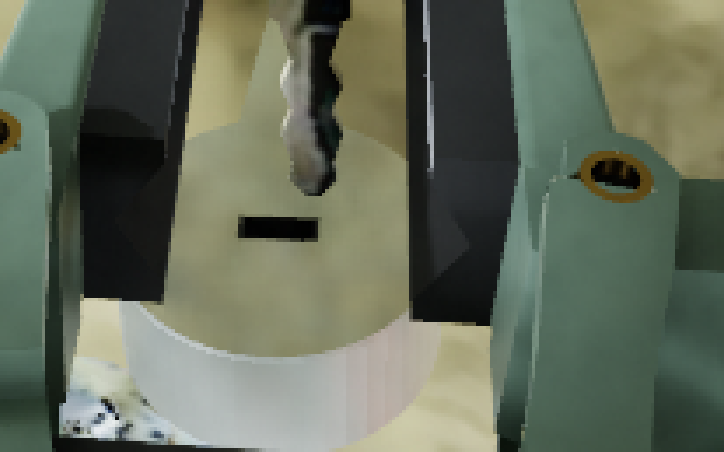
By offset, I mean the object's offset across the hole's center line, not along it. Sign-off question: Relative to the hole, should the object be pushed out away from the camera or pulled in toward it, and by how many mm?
In toward the camera, 2.4 mm
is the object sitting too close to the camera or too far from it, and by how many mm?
too far from the camera, 2.4 mm
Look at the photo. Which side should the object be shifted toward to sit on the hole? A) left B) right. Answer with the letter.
A
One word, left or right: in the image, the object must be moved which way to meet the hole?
left
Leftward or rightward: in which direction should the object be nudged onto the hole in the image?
Leftward
